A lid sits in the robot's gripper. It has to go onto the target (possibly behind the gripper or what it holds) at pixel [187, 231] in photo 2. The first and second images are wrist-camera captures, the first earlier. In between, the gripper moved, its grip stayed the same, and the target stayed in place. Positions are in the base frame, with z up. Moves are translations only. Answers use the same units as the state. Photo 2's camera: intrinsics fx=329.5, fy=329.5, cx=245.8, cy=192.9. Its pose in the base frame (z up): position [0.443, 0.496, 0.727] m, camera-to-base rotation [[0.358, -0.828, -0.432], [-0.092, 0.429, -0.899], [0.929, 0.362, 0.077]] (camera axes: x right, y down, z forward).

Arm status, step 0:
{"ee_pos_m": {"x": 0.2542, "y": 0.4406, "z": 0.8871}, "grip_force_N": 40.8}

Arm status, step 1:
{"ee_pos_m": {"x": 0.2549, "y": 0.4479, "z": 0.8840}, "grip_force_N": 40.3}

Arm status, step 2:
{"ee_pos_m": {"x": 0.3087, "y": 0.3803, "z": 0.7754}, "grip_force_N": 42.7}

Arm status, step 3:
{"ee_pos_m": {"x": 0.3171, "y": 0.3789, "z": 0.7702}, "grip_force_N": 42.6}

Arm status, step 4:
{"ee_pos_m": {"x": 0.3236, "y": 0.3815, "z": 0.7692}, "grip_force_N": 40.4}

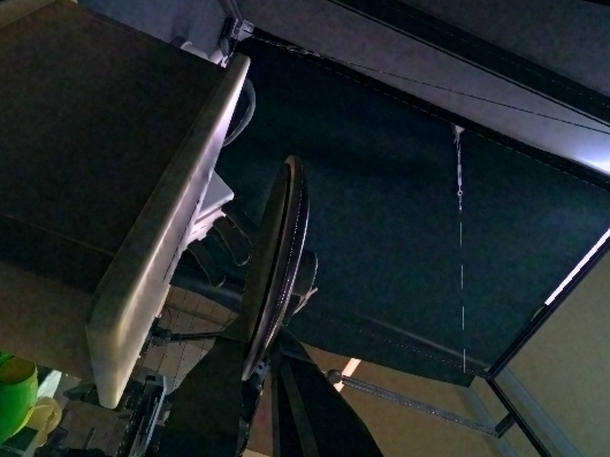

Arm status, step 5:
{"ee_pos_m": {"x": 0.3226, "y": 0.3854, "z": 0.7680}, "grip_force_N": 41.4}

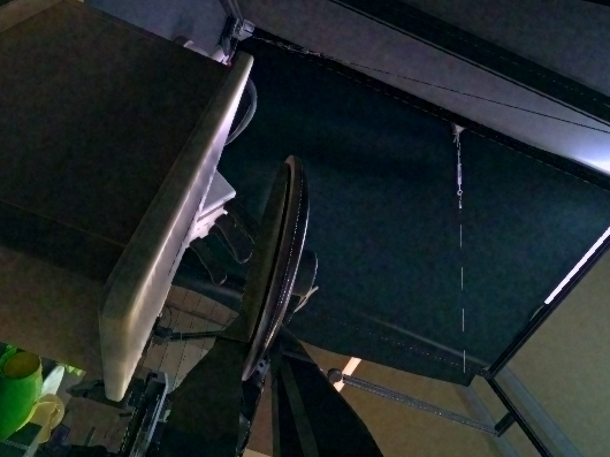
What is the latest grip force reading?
41.4 N
